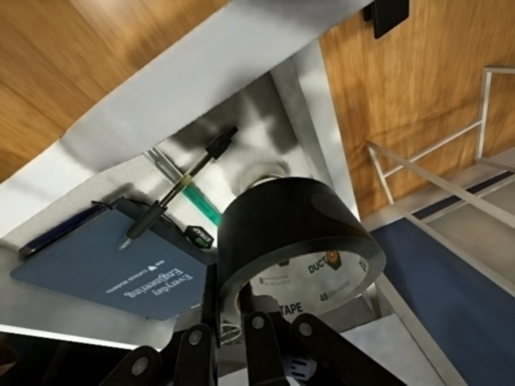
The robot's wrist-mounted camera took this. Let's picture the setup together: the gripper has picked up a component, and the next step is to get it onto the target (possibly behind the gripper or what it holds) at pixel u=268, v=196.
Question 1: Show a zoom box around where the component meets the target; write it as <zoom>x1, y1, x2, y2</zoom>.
<zoom>180, 140, 370, 330</zoom>
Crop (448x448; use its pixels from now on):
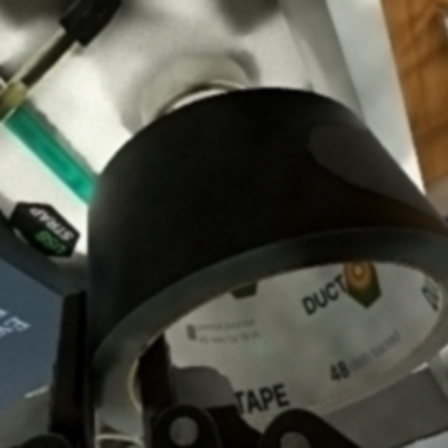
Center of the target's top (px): x=207, y=132
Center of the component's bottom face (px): x=236, y=207
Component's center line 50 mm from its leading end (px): x=291, y=362
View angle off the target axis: 42 deg
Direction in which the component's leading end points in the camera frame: [-0.17, -0.62, 0.77]
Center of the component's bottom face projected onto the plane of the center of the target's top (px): x=210, y=136
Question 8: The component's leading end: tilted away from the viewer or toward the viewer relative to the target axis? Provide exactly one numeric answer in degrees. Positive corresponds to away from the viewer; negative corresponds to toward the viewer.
0
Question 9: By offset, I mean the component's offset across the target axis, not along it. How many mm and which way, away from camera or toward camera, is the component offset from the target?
2.6 mm away from the camera.
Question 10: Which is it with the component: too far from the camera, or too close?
Too far from the camera, 2.6 mm.
